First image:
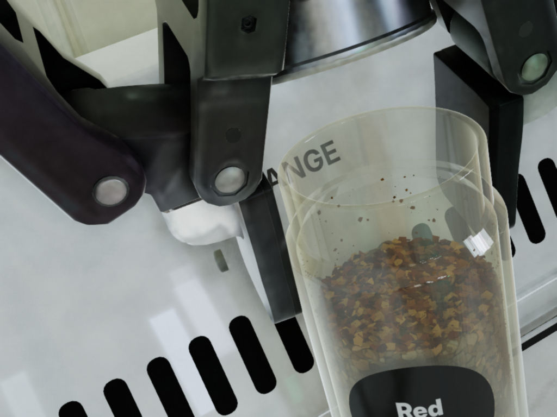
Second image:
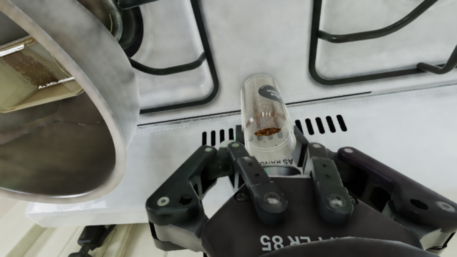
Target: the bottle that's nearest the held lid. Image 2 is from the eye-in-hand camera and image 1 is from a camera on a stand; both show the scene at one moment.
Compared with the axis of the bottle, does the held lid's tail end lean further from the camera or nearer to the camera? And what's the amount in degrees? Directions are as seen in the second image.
further, 13 degrees

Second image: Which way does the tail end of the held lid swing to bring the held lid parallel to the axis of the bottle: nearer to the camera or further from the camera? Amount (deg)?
nearer, 13 degrees

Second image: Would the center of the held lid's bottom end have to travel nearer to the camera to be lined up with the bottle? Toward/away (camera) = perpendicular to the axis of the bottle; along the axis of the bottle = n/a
yes

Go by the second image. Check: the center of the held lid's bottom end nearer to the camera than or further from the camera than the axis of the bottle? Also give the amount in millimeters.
further, 19.8 mm

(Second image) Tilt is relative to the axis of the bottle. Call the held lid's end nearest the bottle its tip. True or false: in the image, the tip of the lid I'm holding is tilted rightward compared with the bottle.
True

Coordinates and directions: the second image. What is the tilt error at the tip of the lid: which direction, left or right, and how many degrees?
Right, 3°

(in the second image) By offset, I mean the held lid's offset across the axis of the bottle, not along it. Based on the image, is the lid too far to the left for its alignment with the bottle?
Yes
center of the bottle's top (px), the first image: (379, 152)
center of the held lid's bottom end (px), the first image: (323, 55)
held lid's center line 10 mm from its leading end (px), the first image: (308, 5)
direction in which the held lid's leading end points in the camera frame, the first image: [0.30, 0.91, 0.28]
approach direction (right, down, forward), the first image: [0.23, 0.84, 0.50]
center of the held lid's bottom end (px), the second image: (270, 176)
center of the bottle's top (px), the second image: (270, 145)
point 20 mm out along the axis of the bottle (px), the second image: (274, 165)
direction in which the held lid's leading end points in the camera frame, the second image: [0.03, -0.79, 0.62]
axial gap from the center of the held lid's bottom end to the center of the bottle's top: 13.8 mm
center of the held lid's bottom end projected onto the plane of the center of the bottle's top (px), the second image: (267, 163)
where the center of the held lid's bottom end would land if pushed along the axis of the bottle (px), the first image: (336, 117)
